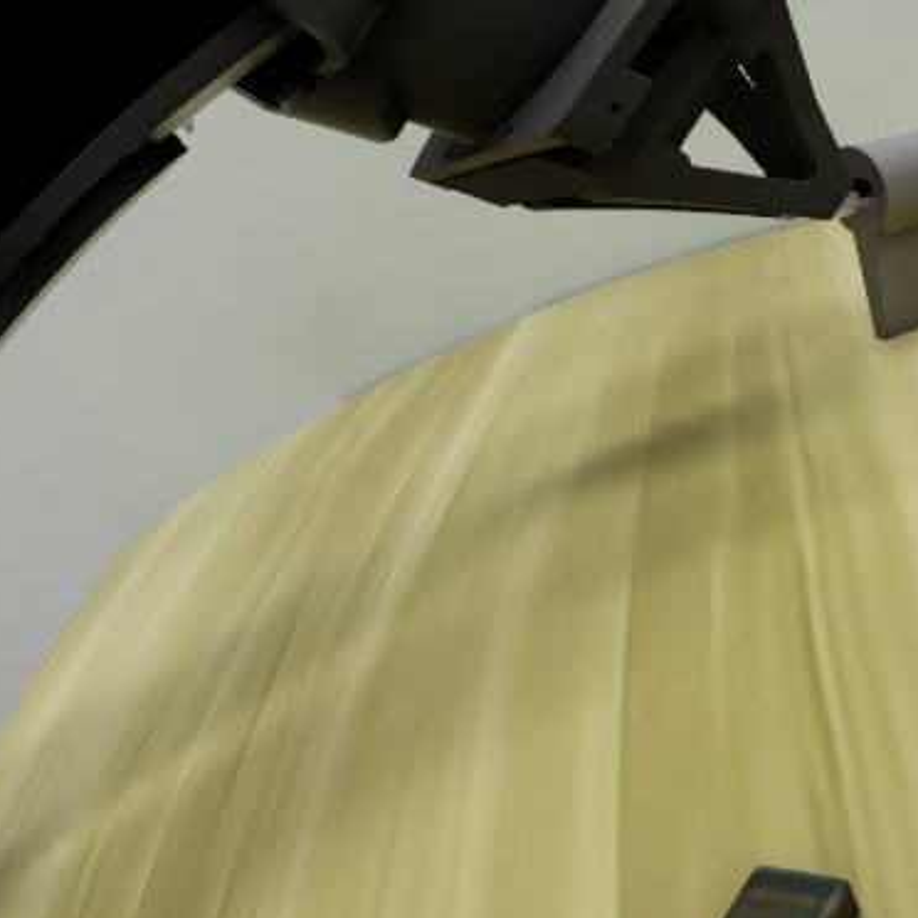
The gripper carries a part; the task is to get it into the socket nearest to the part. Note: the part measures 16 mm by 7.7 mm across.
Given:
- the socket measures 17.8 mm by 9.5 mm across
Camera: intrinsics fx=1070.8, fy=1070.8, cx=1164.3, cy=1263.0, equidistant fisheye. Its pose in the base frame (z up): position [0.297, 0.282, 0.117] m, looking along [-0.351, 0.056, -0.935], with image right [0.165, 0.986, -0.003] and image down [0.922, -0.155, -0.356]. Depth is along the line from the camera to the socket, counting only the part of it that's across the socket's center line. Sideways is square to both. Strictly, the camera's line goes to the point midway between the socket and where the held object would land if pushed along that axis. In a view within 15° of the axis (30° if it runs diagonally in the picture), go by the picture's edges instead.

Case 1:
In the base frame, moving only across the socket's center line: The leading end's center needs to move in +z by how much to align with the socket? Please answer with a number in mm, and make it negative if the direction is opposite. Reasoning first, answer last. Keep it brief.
Move down in the image ≈ -3.3 mm, along [0.17, 0.12, -0.98]
Move away from the camera ≈ -1.6 mm, along [-0.79, -0.58, -0.21]
z: -3.3 × -0.98 + -1.6 × -0.21 = 3.6 mm
=> +3.6
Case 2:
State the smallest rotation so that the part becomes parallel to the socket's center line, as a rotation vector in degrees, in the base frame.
[12, 9, -5]
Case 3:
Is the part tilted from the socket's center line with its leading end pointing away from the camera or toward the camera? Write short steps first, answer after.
Leading end at (844, 205)
10 mm back along its center line: (815, 207)
If it were straight, that would be at (814, 215)
The difference has a component of 2.5 px toward the camera
At about 1.76 px/mm, that's 2.5 / 1.76 = 1.4 mm
Its tail end leans asin(1.4 / 10) = 8° that way, so its leading end points away from the camera
=> away
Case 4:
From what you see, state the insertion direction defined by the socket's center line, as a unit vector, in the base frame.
[-0.59, 0.81, 0.00]
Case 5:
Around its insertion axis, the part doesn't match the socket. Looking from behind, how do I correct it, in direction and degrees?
Clockwise by 15°
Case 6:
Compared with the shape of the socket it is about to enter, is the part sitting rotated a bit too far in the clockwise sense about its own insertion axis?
No
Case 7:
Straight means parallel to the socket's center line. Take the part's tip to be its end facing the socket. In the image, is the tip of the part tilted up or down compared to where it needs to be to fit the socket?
down
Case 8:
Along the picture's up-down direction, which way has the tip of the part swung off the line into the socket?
Downward
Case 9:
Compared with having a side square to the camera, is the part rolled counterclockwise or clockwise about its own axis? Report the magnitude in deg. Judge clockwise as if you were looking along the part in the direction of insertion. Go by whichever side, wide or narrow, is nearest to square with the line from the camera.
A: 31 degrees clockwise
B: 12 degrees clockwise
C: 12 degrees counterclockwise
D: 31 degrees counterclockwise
C
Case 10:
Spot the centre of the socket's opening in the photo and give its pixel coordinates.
(855, 192)
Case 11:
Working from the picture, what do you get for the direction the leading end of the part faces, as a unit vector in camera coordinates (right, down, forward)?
[0.61, -0.61, 0.51]
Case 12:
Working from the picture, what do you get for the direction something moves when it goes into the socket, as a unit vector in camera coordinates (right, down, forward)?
[0.70, -0.67, 0.25]
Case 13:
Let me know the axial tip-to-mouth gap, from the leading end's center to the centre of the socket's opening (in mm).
4.0 mm
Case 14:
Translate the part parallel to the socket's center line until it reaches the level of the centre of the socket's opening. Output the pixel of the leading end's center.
(855, 202)
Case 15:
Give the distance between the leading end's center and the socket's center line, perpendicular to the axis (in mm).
3.7 mm
